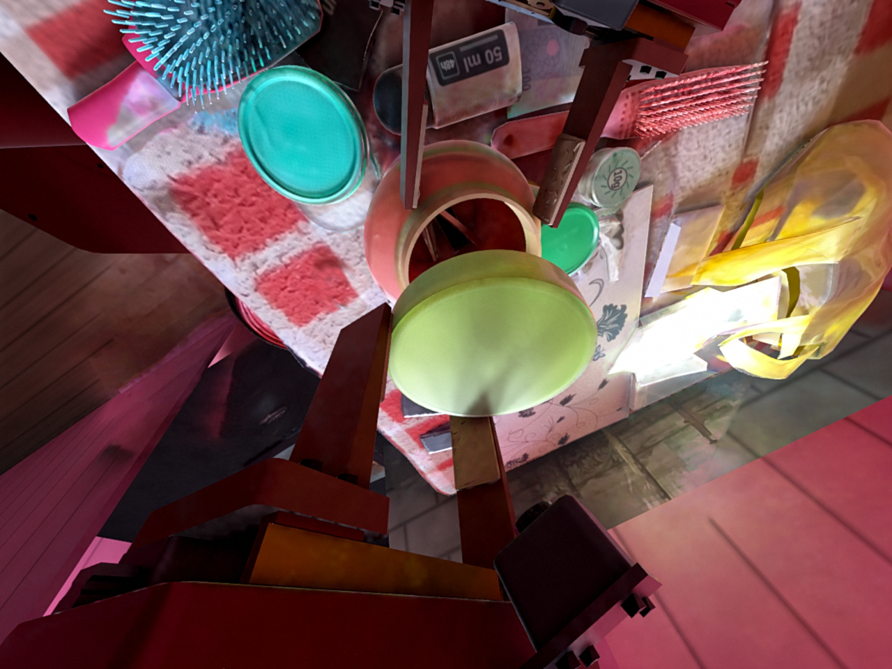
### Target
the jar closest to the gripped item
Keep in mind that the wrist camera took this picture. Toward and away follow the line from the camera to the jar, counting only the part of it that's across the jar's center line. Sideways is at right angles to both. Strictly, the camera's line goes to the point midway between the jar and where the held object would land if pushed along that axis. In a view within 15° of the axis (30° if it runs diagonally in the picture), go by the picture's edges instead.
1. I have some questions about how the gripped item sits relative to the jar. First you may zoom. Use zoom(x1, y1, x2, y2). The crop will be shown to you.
zoom(280, 160, 660, 540)
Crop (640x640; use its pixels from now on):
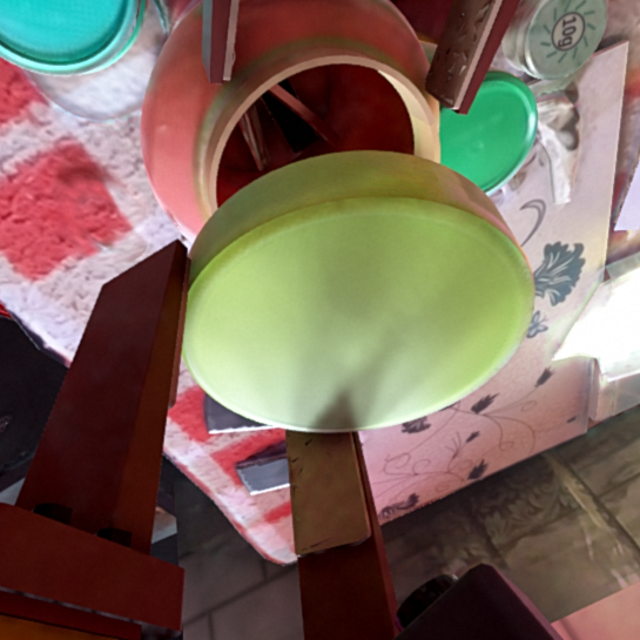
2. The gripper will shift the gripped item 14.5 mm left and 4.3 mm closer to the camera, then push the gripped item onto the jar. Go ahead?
No. That move goes the wrong way. Tilt the gripped item's rear end 14° right, pivoting on its leading end. Shift the gripped item 14.5 mm right and 4.3 mm closer to the camera. Then push it straight on.
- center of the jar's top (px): (329, 187)
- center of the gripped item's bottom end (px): (344, 298)
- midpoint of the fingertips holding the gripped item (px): (247, 359)
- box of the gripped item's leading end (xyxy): [183, 151, 511, 389]
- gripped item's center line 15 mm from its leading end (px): (352, 342)
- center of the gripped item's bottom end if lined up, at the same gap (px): (384, 255)
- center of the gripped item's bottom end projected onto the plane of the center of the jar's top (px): (299, 222)
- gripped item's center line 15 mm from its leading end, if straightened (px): (365, 333)
